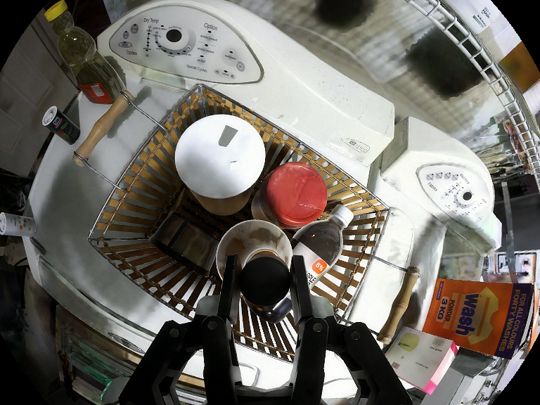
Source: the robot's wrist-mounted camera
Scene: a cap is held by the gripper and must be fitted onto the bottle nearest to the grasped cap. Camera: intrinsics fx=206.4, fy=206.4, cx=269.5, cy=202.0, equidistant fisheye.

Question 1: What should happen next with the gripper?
Swing the cap's tail end 12.9 deg right, pivoting on its leading end. Move the cap 5 mm up in the image. Then guide it straight on.
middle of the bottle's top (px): (264, 268)
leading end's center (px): (265, 277)
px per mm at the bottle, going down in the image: 1.5
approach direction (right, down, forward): [-0.21, 0.17, 0.96]
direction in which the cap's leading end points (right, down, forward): [0.01, 0.14, 0.99]
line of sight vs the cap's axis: 12.8 deg

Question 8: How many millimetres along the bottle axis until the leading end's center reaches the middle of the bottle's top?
Can't tell exactly when looking along the axis: roughly 0 to 9 mm. A side view would settle it.
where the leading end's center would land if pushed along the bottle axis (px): (264, 275)
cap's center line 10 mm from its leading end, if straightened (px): (269, 280)
